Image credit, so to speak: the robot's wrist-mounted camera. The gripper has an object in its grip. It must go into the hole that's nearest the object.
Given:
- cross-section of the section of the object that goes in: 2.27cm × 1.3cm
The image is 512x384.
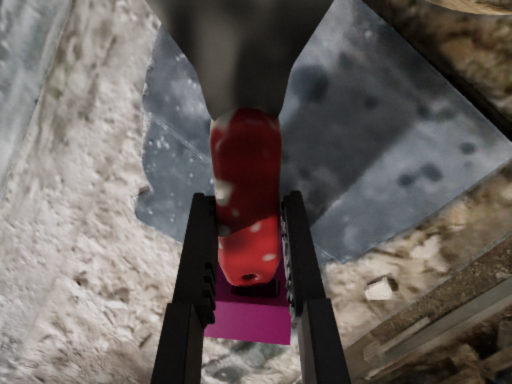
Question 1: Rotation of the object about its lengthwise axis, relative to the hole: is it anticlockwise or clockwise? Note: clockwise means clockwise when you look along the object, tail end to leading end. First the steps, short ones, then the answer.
Across its leading end, its midline runs from (236, 275) to (263, 274)
Matched to the hole, that would run from (236, 273) to (263, 276)
So it's rolled about 11° anticlockwise
So: anticlockwise

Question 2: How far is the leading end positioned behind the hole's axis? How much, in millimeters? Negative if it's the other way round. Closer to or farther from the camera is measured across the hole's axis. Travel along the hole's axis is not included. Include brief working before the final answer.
Leading end at (249, 274), hole at (256, 286)
Gap along the axis ≈ 4.6 mm
Pushed straight in, it lands at (250, 282)
Its miss has a component of 4.6 px away from the viewer
Scale that way ≈ 1.39 px/mm
Offset = 4.6 / 1.39 = 3.3 mm
So: 3.3

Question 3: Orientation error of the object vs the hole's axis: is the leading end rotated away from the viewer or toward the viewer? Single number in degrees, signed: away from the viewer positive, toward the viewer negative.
28

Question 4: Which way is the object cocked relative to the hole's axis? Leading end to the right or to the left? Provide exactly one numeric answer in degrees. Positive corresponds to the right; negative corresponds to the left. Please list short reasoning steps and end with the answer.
Leading end at (249, 274)
50 mm back along its center line: (248, 221)
If it were straight, that would be at (246, 181)
The difference has a component of 0.9 px to the right
At about 2.52 px/mm, that's 0.9 / 2.52 = 0.4 mm
Its tail end leans asin(0.4 / 50) = 0° that way
So: 0

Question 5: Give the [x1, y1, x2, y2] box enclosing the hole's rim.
[229, 275, 281, 298]

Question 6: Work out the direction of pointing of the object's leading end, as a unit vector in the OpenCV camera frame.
[0.00, 0.60, 0.80]
